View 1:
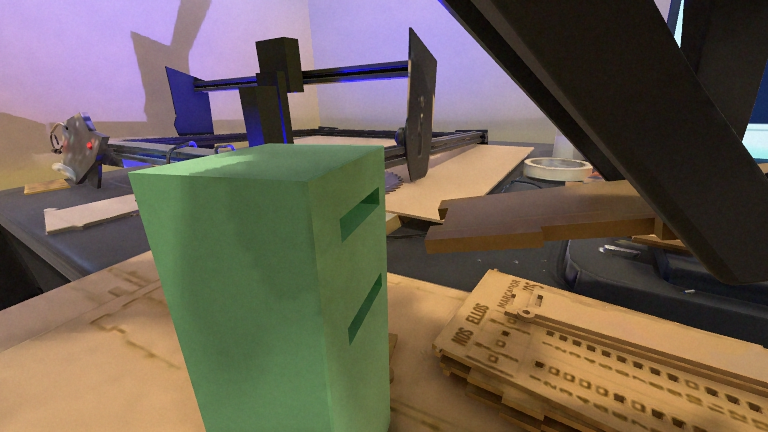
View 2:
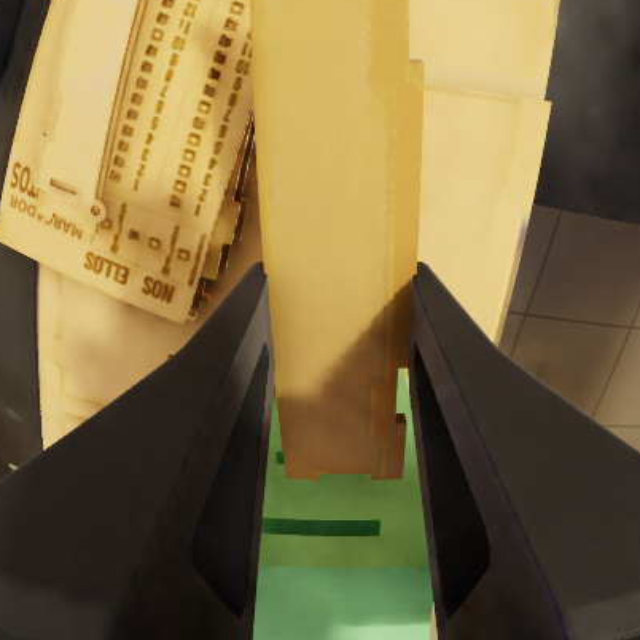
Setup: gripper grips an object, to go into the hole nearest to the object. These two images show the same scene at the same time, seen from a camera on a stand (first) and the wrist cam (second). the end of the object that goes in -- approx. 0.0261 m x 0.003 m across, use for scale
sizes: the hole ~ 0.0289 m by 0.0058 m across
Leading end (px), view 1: (435, 222)
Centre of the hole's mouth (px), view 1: (362, 210)
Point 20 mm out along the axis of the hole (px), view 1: (441, 216)
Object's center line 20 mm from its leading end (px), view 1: (532, 214)
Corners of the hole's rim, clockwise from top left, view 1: (339, 219), (379, 186), (379, 204), (341, 244)
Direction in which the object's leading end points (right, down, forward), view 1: [-0.93, 0.10, 0.34]
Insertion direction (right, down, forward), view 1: [-0.96, -0.07, 0.27]
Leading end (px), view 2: (343, 475)
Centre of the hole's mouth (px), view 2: (321, 527)
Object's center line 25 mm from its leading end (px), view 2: (342, 403)
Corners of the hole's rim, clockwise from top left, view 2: (262, 517), (381, 519), (382, 535), (259, 533)
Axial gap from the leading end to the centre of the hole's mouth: 0.0193 m
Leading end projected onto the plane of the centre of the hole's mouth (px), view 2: (345, 529)
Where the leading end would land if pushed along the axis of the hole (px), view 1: (354, 216)
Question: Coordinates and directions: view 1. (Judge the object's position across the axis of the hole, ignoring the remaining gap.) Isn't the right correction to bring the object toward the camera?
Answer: No
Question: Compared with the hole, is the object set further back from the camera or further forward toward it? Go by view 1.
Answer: Further forward
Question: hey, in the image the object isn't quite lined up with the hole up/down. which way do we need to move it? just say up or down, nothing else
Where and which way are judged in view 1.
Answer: up
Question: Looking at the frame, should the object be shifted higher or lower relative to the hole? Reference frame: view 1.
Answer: Higher
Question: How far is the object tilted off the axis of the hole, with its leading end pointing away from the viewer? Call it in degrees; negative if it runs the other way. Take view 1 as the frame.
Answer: 5
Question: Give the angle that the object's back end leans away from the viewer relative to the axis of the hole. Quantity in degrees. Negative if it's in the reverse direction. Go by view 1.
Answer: -5
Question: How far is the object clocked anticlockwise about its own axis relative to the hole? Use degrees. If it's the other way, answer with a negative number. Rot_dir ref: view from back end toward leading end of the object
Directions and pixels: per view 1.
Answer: 0
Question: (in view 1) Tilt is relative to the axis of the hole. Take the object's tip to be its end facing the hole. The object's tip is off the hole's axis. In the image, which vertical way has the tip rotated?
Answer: Down
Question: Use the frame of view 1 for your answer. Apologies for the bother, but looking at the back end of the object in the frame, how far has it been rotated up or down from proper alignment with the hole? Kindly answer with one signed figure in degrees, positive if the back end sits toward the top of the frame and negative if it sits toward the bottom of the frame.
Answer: +10°
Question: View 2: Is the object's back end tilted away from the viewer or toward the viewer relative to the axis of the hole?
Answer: Toward
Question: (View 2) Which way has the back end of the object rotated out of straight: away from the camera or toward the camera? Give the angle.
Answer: Toward the camera, 11°
